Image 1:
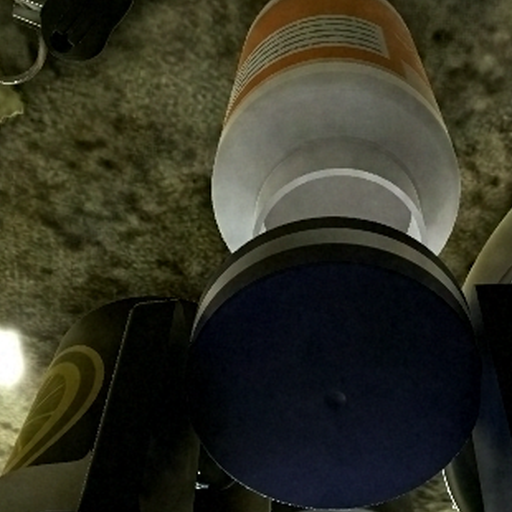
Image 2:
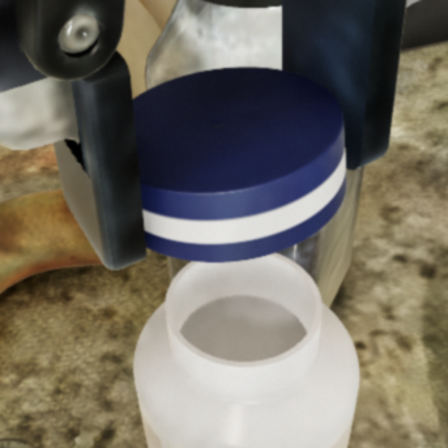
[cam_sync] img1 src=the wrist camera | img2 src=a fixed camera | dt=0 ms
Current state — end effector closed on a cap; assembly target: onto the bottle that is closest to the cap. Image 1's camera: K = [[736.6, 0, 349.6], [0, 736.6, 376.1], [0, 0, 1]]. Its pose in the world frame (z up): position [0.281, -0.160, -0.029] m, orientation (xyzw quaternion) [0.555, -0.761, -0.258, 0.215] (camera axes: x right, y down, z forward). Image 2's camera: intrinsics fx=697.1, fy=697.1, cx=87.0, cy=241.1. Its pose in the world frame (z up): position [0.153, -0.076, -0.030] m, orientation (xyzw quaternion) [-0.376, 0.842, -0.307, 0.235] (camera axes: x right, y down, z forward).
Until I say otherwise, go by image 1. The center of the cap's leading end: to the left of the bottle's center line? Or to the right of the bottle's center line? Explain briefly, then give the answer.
Leading end at [333, 347], bottle at [339, 252]
Gap along the axis ≈ 31.0 mm
Pushed straight on, it lands at [329, 242]
Its miss has a component of 9.8 px to the left
Scale that way ≈ 5.6 px/mm
Offset = 9.8 / 5.6 = 1.8 mm
Answer: left

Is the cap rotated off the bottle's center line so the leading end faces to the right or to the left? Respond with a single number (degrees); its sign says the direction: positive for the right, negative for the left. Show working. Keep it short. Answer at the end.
Leading end at [333, 347]
10 mm back along its center line: [334, 385]
If it were straight, that would be at [335, 392]
The difference has a component of 0.0 px to the left
At about 7.47 px/mm, that's 0.0 / 7.47 = 0.0 mm
Its back end leans asin(0.0 / 10) = 0° that way
Answer: 0

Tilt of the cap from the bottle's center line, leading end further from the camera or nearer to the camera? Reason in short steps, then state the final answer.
If it were straight, the cap would be seen about 37° from end-on
It's seen about 31° from end-on
Its back end leans 37 - 31 = 6° nearer to the camera, so its leading end points further from the camera
Answer: further

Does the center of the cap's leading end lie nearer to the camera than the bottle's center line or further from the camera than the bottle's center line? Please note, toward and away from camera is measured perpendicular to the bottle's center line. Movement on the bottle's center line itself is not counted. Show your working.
Image 1: leading end at [333, 347], bottle at [339, 252]
Image 2: leading end at [225, 187], bottle at [241, 302]
Let g be the gap along the axis, d the offset away from image 1's camera, and s the offset to the right in image 1
s ≈ -1.7 mm
In image 1 it looks 13.5 mm out along the axis: 0.49 g + 0.87 d + 0.01 s = 13.5
In image 2 it looks 20.2 mm out along the axis: 0.63 g - 0.67 d + 0.4 s = 20.2
Solving: g = 31.1 mm, d = -2.0 mm
Answer: nearer
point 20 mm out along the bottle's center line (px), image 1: [343, 315]
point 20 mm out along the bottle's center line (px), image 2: [240, 234]
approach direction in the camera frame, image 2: [0.16, 0.69, 0.70]
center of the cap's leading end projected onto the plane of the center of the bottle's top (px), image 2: [229, 299]
